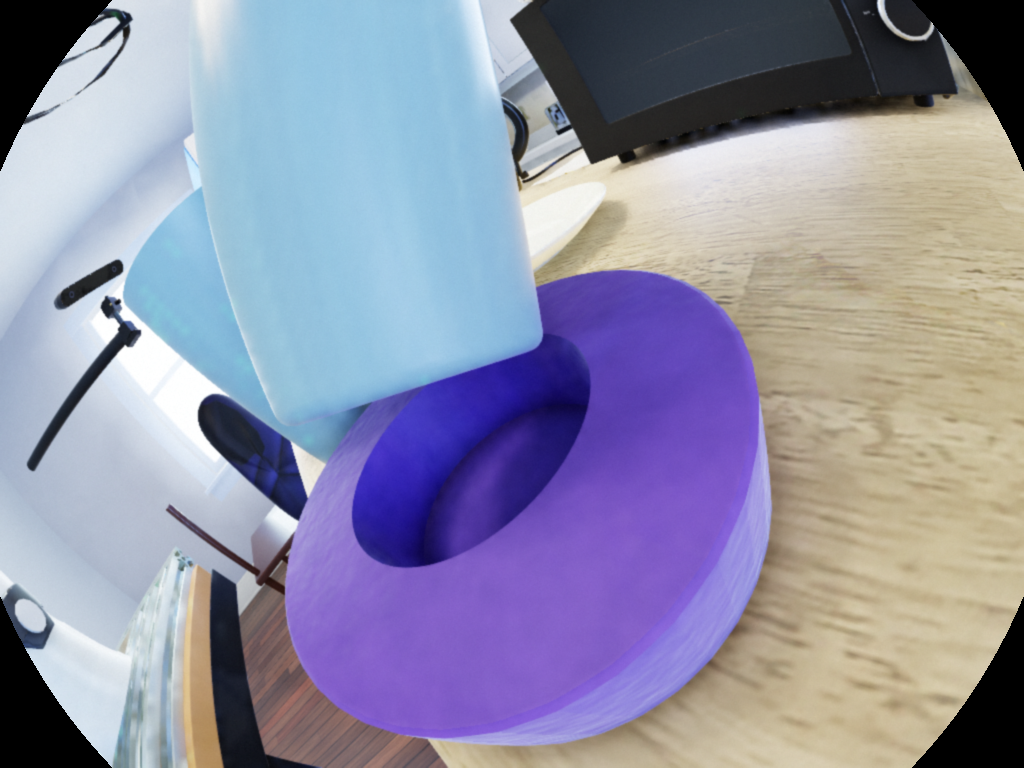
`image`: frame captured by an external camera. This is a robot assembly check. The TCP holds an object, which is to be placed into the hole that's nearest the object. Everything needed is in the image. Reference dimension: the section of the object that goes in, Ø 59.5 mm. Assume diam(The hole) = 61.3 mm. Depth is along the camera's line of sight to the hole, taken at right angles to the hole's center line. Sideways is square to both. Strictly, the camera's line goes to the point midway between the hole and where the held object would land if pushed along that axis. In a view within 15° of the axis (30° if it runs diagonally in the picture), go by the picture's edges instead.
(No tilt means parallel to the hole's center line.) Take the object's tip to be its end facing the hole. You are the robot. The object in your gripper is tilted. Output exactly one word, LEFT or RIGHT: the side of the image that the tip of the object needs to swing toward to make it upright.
RIGHT

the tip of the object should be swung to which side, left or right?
right

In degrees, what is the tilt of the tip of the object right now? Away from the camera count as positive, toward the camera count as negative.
-19°

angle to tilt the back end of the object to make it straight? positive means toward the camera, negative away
+19°
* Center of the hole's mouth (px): (454, 432)
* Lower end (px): (413, 386)
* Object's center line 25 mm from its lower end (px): (378, 265)
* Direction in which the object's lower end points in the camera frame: [0.29, 0.95, 0.08]
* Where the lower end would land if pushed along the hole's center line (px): (455, 431)
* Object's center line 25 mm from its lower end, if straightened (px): (325, 287)
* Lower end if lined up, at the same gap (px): (412, 387)
